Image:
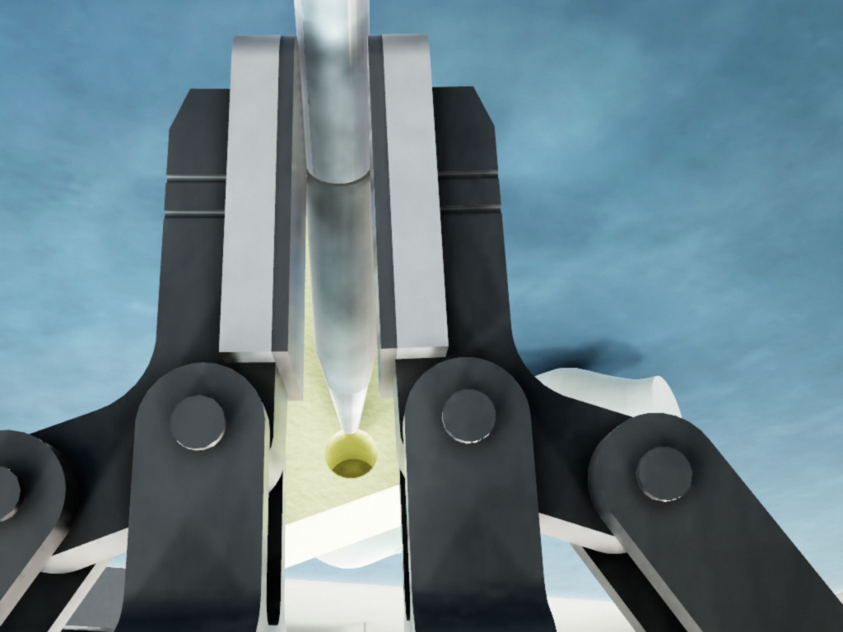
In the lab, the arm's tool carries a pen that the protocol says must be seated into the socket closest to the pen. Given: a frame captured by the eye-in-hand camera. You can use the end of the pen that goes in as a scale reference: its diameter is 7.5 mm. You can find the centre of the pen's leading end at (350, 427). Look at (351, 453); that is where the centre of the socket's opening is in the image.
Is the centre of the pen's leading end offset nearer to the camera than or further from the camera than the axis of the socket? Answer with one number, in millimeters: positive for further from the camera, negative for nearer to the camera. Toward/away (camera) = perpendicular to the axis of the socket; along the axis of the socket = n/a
+4
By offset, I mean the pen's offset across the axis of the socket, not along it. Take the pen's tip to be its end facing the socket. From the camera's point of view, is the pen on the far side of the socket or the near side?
The far side
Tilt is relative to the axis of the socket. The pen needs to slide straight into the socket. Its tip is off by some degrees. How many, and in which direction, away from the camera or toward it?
14.8 degrees, toward the camera.
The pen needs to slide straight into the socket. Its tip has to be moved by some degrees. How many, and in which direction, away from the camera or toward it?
14.8 degrees, away from the camera.
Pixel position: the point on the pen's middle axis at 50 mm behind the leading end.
(340, 194)
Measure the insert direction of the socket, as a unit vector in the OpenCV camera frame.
[-0.04, 0.49, 0.87]
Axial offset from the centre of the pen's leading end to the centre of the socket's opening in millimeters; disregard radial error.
1 mm
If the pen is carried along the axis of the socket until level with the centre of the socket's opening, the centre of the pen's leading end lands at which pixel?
(350, 429)
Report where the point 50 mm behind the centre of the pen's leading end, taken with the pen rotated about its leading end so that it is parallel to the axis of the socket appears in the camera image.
(340, 270)
